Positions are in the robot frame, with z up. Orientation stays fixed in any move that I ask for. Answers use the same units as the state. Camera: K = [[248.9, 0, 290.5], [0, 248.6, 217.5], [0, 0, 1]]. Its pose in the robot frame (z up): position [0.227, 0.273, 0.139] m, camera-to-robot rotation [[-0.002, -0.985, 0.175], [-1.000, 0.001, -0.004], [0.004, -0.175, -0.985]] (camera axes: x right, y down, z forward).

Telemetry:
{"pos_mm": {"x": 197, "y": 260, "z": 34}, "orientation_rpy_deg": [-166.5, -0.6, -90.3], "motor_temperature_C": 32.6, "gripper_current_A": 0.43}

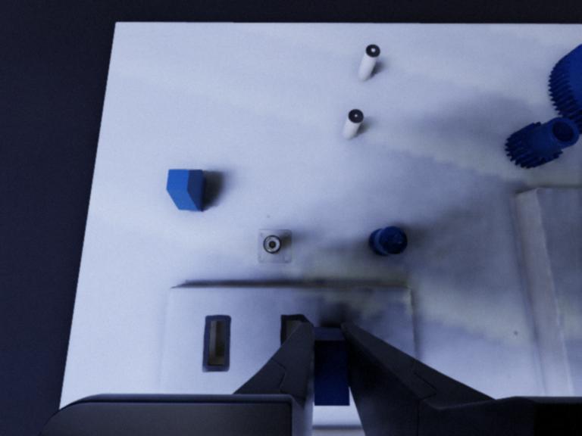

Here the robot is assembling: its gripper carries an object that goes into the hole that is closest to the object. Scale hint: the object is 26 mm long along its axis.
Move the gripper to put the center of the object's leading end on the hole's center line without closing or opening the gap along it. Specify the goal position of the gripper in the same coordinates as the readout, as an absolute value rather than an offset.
{"x": 198, "y": 271, "z": 34}
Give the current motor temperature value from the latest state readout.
32.6 C
